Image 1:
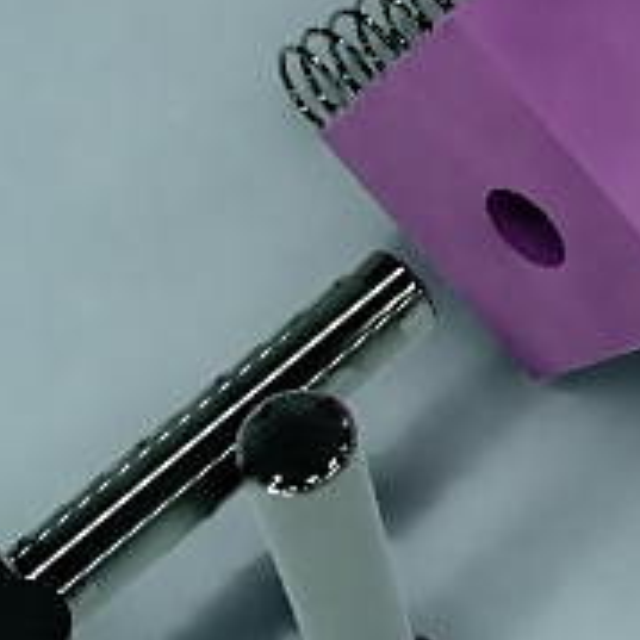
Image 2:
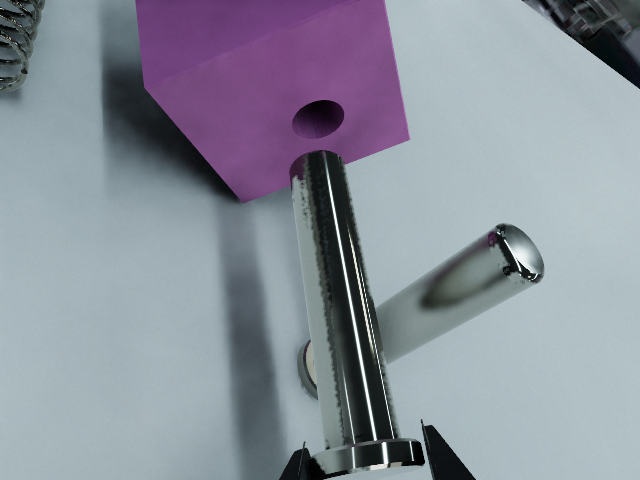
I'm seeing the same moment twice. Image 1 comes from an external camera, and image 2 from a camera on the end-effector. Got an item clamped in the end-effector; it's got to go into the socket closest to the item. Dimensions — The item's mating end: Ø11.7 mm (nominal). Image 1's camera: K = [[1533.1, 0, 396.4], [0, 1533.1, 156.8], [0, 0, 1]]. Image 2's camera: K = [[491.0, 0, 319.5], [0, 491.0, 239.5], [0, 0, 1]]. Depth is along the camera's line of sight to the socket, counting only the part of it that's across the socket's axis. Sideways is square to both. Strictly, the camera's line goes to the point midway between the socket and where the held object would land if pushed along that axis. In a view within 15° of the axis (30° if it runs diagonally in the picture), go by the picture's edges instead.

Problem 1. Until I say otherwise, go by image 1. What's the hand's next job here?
Tilt the item's back end 3.8° toward the bottom of the picture and 5.3° nearer to the camera, pivoting on its leading end. Shift the item 5.2 mm toward the bottom of the picture and 2.3 mm nearer to the camera. Then slide it straight in.
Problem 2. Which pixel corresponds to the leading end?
x=407, y=284
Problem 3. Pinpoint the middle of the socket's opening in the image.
x=525, y=228
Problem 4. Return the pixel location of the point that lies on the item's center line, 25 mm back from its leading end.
x=248, y=417
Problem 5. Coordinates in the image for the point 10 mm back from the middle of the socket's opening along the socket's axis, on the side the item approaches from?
x=472, y=280
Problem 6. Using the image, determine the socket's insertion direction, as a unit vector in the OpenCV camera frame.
[0.66, -0.60, 0.45]
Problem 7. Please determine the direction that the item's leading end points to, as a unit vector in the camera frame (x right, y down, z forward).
[0.73, -0.58, 0.36]
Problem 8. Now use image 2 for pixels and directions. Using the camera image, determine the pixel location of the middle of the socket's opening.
x=318, y=120
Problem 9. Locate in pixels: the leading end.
x=316, y=166
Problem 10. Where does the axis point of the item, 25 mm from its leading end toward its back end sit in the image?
x=334, y=273
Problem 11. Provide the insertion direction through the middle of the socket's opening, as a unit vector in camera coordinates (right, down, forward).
[-0.24, -0.85, 0.47]
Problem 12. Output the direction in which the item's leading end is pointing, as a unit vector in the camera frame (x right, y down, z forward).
[-0.13, -0.85, 0.51]
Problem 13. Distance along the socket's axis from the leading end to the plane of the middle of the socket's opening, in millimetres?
15.6 mm
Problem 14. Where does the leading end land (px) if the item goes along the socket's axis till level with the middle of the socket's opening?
x=300, y=111
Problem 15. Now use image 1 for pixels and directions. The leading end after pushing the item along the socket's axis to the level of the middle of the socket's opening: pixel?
x=489, y=204
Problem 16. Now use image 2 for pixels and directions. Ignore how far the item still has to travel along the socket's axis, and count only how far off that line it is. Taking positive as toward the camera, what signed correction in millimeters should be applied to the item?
-4.6 mm
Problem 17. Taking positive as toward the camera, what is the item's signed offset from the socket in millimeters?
+4.6 mm
